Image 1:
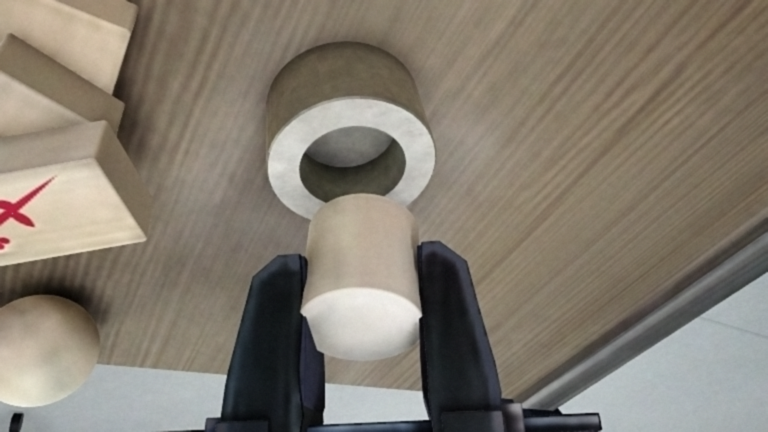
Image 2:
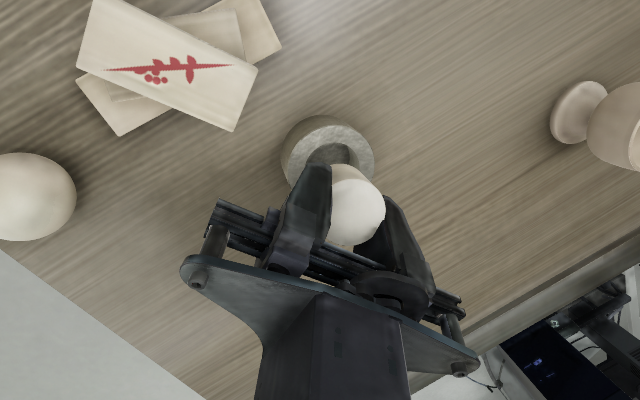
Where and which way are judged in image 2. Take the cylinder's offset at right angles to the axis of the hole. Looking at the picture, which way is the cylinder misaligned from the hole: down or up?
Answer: Down

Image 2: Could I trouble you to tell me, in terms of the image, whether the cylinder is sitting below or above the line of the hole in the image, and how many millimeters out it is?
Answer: Below, 4.3 mm

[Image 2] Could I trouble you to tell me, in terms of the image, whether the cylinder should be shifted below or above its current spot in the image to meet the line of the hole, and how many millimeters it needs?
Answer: Above, 4.3 mm

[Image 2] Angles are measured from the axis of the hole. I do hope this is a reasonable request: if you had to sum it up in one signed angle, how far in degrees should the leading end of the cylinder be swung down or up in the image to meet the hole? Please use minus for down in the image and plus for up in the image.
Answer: +7°

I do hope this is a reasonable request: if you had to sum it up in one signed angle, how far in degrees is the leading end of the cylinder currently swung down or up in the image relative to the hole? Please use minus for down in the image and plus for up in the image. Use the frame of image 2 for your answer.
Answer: -7°

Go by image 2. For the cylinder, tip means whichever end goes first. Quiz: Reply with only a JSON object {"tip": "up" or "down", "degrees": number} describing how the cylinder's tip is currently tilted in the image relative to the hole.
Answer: {"tip": "down", "degrees": 7}

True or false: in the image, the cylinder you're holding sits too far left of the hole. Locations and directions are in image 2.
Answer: True

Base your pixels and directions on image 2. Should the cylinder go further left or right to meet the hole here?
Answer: right

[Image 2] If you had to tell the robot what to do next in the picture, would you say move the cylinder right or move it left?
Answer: I'd say move it right.

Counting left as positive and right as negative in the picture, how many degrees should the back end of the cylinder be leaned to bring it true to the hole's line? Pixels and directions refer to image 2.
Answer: -6°

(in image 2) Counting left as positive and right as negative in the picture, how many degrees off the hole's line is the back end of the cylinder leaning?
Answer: 6°

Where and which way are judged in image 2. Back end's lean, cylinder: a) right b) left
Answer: b
